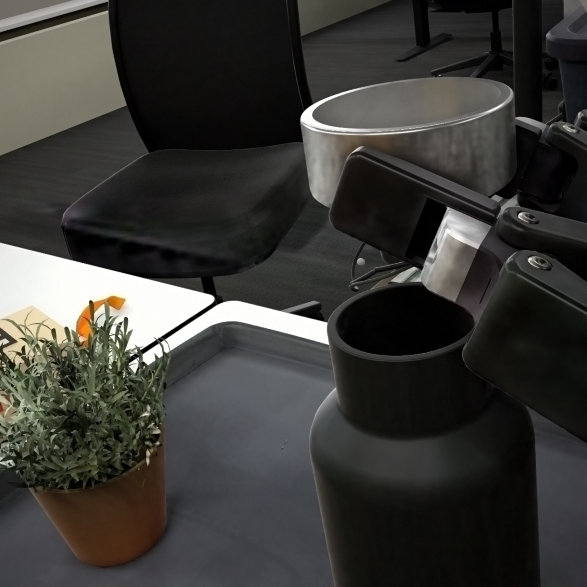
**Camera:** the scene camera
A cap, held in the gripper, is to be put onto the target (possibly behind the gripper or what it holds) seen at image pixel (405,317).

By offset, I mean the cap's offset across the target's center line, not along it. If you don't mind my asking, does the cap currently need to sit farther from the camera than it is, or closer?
farther
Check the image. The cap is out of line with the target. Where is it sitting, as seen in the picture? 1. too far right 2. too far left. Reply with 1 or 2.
1
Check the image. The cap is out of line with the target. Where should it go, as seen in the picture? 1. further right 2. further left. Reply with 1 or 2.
2
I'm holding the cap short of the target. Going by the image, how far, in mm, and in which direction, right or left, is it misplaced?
6 mm, right
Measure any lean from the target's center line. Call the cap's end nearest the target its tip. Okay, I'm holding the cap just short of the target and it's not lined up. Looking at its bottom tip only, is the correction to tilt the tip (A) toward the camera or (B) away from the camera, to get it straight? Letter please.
B
